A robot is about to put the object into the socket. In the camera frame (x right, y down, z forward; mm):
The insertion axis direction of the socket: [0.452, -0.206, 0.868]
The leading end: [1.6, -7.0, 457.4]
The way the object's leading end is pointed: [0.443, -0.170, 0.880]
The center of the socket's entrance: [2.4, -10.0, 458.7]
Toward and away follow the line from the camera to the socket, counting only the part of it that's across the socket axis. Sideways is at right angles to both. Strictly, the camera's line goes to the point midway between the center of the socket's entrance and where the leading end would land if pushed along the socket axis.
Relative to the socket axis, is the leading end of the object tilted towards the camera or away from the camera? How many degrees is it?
1.4° away

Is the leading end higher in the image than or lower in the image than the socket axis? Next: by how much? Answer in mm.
2.4 mm lower

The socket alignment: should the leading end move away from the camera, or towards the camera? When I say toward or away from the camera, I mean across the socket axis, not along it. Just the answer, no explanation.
Towards

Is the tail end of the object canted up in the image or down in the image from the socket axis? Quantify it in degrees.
1.7° up
